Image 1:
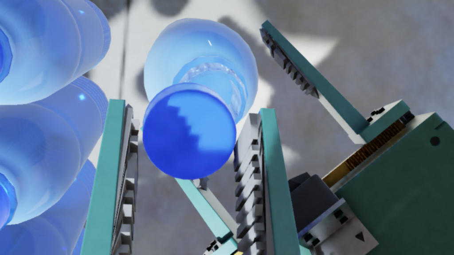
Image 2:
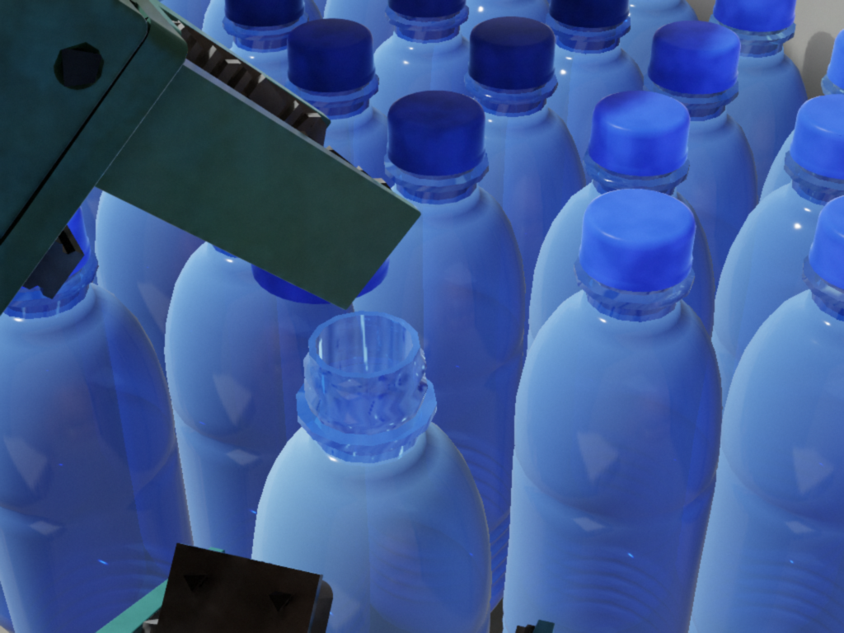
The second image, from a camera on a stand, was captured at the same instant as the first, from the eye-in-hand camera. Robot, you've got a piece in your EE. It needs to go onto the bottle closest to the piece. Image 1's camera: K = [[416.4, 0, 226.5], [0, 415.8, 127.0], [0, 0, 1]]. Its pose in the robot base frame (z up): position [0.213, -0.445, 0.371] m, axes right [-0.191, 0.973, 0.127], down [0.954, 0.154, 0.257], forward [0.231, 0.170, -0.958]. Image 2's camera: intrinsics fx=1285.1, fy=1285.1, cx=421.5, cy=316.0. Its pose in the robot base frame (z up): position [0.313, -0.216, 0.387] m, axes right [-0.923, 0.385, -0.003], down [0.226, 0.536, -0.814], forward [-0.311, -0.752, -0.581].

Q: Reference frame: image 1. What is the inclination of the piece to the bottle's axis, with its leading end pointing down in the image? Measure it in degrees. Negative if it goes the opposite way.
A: 1
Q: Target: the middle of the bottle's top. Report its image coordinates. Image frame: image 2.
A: (364, 343)
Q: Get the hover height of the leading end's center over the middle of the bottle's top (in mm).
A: 16 mm
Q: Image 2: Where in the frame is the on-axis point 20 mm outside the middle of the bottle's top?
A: (361, 265)
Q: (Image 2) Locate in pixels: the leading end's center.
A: (320, 264)
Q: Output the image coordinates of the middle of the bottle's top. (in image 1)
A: (213, 102)
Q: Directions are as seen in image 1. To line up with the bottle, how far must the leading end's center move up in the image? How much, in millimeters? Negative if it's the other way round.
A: 4
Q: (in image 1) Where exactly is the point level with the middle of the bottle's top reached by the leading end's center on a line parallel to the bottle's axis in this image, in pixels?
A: (186, 114)
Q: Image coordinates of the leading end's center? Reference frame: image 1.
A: (188, 126)
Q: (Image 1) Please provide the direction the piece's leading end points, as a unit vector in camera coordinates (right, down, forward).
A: [-0.15, -0.24, 0.96]
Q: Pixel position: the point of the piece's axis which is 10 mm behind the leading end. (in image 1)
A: (189, 134)
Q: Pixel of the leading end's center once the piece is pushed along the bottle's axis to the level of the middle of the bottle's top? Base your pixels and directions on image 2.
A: (324, 327)
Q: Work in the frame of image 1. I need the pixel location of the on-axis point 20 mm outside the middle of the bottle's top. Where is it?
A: (219, 115)
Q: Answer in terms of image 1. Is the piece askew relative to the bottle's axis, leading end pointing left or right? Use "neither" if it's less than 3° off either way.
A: neither
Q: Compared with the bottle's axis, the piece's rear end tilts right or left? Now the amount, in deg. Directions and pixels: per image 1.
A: right, 1°
